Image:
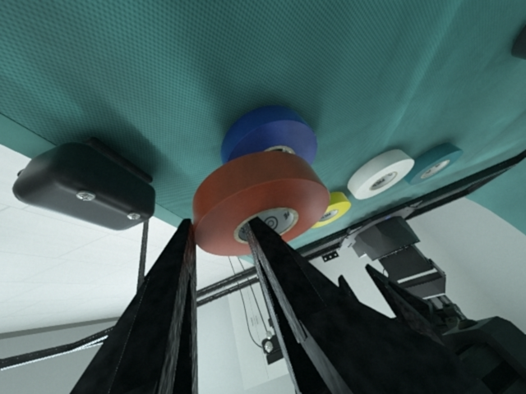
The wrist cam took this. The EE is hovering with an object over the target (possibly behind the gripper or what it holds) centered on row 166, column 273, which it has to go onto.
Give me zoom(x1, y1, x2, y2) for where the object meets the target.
zoom(90, 50, 370, 330)
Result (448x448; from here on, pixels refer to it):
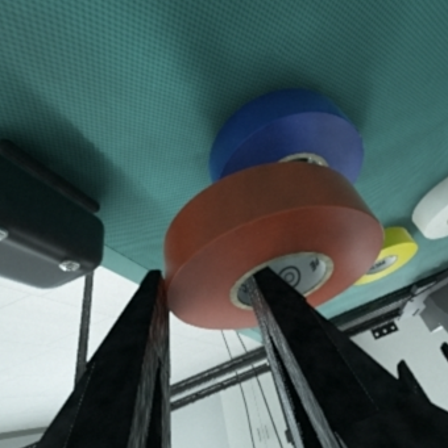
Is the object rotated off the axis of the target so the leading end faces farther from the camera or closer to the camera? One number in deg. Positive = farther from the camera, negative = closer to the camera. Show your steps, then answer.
If it were straight, the object would be seen about 58° from end-on
It's seen about 55° from end-on
Its tail end leans 58 - 55 = 3° closer to the camera, so its leading end points farther from the camera
Answer: 3
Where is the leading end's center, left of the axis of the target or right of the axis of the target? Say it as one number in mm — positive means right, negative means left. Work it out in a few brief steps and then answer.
Leading end at [268, 242], target at [293, 186]
Gap along the axis ≈ 28.7 mm
Pushed straight on, it lands at [249, 192]
Its miss has a component of 42.1 px left
Scale that way ≈ 2.16 px/mm
Offset = 42.1 / 2.16 = 19.5 mm
Answer: -19.5
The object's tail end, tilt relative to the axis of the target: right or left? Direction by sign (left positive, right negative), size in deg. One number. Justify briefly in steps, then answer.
Leading end at [268, 242]
10 mm back along its center line: [275, 263]
If it were straight, that would be at [276, 263]
The difference has a component of 0.3 px left
At about 2.7 px/mm, that's 0.3 / 2.7 = 0.1 mm
Its tail end leans asin(0.1 / 10) = 1° that way, so its leading end points right
Answer: 1
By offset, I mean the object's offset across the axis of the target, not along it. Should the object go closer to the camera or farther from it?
Farther
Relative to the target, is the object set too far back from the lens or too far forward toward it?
Too far forward toward the lens, 9.0 mm.
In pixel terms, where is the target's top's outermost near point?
[271, 121]
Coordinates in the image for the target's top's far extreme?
[306, 225]
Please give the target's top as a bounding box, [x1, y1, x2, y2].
[215, 111, 365, 234]
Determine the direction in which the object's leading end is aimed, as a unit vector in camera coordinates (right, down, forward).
[-0.29, -0.76, 0.58]
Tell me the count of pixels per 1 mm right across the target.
2.1
